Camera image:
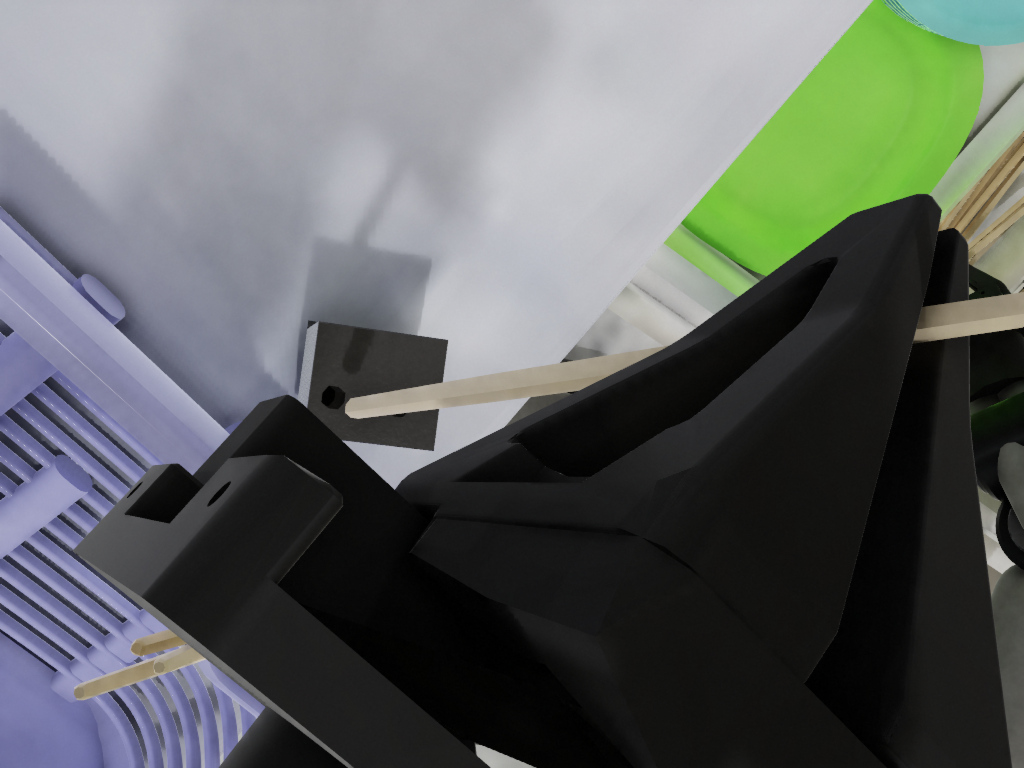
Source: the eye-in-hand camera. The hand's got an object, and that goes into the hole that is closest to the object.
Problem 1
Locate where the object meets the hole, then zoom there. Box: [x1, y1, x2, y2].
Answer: [300, 340, 400, 440]
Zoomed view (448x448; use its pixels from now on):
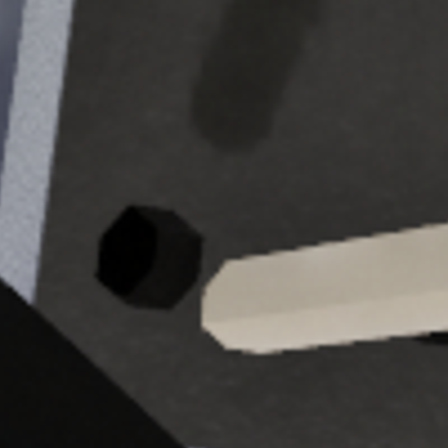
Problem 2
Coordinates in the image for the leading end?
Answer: [239, 307]
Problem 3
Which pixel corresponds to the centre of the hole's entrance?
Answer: [150, 257]
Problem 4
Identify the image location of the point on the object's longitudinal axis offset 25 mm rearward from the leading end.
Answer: [375, 287]
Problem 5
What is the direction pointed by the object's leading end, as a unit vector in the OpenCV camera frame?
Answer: [-0.47, 0.07, 0.88]
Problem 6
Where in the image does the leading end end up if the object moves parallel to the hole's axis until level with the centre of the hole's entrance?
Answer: [209, 298]
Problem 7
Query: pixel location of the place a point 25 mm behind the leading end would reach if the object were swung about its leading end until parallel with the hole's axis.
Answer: [281, 321]
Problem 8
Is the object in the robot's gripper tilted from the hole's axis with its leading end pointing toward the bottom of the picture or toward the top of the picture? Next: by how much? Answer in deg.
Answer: Down, 5°
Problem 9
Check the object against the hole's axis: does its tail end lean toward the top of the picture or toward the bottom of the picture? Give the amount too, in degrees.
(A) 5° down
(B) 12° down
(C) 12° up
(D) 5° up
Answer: D
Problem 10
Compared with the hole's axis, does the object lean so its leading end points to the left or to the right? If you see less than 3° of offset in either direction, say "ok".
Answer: Left
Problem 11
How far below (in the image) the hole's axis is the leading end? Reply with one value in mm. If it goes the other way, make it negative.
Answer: +3
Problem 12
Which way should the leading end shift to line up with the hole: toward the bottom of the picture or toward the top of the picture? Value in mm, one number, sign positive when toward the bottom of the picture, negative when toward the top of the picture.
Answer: -3
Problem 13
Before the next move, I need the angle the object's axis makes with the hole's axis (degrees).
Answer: 14°
